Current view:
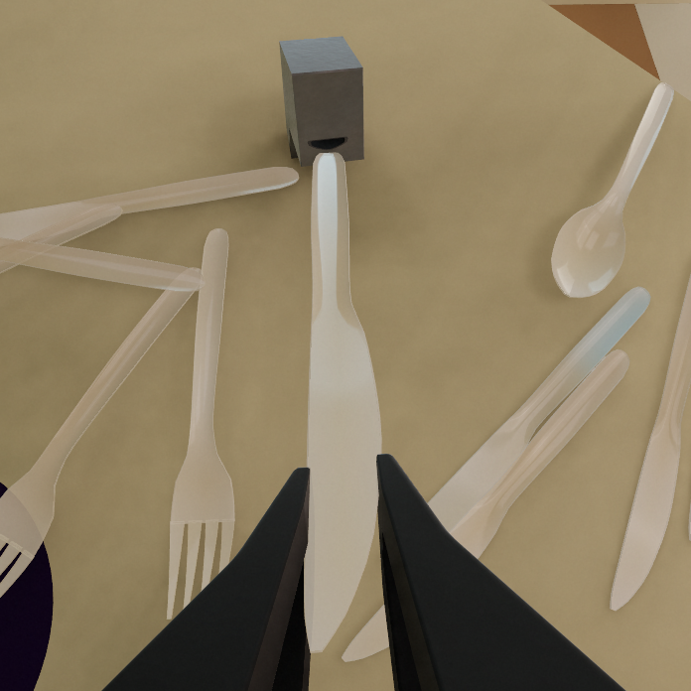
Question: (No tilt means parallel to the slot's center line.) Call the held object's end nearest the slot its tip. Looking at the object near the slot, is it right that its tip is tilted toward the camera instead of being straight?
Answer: No
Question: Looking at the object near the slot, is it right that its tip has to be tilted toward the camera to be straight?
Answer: Yes
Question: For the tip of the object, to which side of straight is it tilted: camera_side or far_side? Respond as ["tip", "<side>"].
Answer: ["tip", "far_side"]
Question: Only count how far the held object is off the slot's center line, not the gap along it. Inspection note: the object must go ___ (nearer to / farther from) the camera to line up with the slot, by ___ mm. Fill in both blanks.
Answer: Nearer to, 2.9 mm
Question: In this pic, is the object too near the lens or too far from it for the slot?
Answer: Too far
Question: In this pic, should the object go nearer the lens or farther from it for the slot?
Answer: Nearer
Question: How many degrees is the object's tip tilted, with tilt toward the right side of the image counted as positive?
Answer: 9.0°
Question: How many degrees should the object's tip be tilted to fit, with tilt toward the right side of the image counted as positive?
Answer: -9.0°
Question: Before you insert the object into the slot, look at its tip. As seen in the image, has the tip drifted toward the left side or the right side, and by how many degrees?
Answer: The right side, 9.0 degrees
